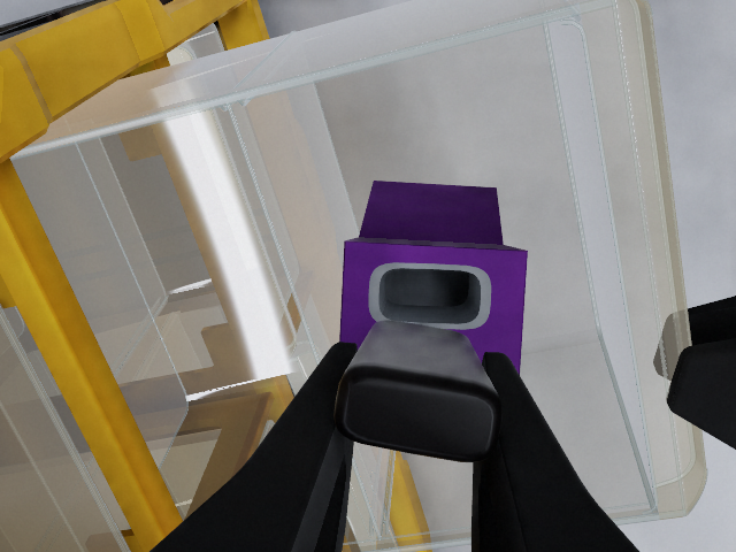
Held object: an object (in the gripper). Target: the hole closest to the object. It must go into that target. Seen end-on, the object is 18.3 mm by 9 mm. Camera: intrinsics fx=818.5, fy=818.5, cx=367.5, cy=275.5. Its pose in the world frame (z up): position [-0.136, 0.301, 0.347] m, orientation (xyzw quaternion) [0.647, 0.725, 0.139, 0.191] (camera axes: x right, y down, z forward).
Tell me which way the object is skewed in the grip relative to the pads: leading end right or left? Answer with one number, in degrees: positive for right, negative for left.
0
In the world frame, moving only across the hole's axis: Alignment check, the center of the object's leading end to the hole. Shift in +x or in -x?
-x
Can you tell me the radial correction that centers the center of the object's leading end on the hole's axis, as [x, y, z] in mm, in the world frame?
[-7.7, 1.2, -3.3]
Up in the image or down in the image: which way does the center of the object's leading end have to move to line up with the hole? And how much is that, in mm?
8.2 mm up
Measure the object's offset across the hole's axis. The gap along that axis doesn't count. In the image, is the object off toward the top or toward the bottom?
Bottom
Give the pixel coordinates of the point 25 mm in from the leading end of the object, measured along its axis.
(418, 369)
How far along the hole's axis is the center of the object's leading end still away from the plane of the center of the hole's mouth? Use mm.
Can't tell exactly from nearly end-on: about 11 to 28 mm. A look from the side would help.
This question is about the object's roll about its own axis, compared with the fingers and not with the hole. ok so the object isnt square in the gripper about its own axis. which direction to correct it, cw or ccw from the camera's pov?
ccw
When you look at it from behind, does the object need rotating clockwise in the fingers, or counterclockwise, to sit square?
counterclockwise
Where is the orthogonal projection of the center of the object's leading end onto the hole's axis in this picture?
(431, 303)
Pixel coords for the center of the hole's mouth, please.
(429, 296)
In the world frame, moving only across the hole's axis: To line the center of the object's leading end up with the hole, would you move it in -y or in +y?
+y
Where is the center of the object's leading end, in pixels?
(418, 348)
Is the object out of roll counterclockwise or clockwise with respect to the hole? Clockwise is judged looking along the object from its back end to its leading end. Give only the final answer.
clockwise
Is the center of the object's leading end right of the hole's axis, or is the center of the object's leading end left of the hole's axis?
left
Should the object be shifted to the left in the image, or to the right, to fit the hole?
It should be shifted to the right.
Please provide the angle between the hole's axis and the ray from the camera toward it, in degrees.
5
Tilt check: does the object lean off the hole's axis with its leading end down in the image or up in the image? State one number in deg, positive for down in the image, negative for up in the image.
2
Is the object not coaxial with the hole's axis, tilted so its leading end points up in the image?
no
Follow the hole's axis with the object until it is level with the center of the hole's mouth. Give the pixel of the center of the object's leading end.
(418, 337)
